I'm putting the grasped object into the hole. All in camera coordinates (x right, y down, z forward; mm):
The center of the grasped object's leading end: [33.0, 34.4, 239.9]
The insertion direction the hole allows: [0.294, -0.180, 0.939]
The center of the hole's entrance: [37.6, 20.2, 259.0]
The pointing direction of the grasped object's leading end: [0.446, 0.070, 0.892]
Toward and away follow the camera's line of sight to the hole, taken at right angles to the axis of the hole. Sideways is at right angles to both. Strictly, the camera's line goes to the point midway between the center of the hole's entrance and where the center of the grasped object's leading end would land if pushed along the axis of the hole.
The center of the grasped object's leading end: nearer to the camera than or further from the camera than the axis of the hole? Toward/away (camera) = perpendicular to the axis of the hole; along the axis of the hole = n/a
further
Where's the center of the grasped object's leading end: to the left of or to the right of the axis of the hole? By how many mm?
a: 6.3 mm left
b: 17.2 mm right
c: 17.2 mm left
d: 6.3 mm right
d
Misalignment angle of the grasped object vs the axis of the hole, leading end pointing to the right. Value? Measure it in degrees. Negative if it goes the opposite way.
15
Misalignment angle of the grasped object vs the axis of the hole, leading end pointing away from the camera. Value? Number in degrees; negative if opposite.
8
